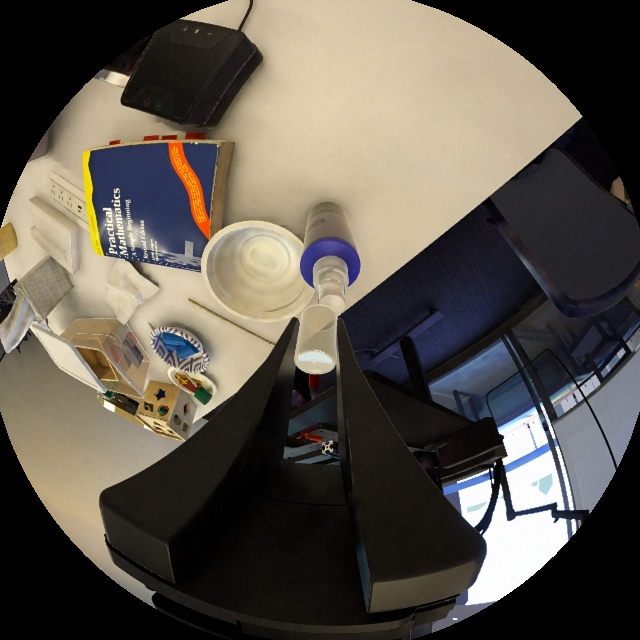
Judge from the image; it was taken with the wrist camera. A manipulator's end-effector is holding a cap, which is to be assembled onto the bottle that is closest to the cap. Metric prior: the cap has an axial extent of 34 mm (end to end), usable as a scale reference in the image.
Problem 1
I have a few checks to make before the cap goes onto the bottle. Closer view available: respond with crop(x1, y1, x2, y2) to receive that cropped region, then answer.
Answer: crop(270, 270, 390, 390)
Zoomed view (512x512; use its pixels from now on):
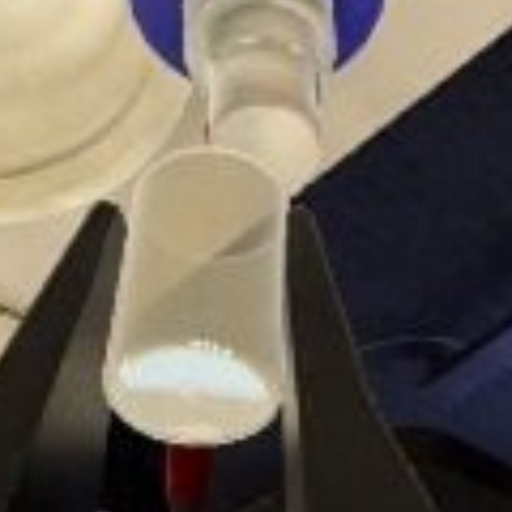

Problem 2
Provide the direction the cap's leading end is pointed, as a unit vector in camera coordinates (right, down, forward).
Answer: [0.07, -0.68, 0.73]

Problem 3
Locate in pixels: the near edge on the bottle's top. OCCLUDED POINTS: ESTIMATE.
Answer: (264, 107)

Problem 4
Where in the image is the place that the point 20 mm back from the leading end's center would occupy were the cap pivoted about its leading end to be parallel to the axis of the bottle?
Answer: (209, 311)

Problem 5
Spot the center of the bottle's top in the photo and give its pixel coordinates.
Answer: (264, 153)

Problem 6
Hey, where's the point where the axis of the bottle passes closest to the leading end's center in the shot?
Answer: (267, 208)

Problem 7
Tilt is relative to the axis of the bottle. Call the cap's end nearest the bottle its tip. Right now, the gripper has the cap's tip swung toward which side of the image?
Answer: Right

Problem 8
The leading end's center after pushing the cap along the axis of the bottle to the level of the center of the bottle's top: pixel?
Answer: (211, 151)

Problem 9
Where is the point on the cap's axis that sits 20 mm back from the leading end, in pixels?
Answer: (200, 312)

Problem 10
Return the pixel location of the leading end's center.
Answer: (210, 207)

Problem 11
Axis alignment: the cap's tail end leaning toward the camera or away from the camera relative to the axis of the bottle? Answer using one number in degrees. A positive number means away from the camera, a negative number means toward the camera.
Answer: 1
